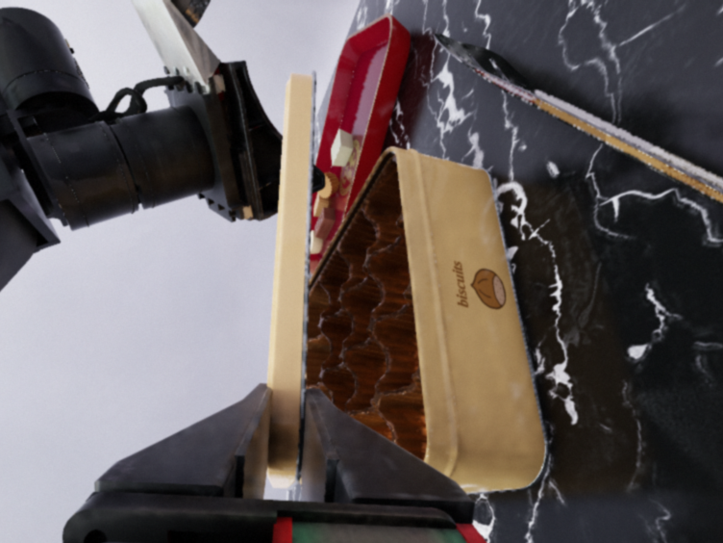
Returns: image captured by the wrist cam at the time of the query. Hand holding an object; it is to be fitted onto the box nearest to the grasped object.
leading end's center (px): (299, 324)
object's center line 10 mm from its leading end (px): (282, 323)
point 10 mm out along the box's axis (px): (324, 347)
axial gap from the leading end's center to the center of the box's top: 0.0332 m
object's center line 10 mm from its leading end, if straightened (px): (283, 322)
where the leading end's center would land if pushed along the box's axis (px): (351, 331)
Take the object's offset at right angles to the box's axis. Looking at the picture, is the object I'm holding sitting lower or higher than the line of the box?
higher
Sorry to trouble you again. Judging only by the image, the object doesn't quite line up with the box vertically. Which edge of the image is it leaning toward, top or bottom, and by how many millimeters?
Top, 12.3 mm
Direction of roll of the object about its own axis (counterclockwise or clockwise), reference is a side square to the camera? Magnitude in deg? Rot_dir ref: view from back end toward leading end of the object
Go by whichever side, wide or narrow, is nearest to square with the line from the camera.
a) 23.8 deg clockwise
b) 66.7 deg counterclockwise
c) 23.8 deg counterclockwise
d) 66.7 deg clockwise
c
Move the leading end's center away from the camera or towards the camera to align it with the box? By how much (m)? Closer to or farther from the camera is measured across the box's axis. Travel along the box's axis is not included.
away, 0.0187 m
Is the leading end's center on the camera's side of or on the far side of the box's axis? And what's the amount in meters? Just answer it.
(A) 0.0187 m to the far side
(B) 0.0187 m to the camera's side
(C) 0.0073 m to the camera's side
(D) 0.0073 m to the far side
B
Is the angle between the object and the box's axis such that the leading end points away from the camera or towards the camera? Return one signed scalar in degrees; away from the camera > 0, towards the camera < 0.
-12.9
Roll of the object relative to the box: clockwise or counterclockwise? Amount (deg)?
clockwise, 3.2 deg
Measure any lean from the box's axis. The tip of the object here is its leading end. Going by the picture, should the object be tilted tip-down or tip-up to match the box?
tip-down
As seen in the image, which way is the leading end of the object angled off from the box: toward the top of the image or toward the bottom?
top
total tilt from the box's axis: 13.5 deg
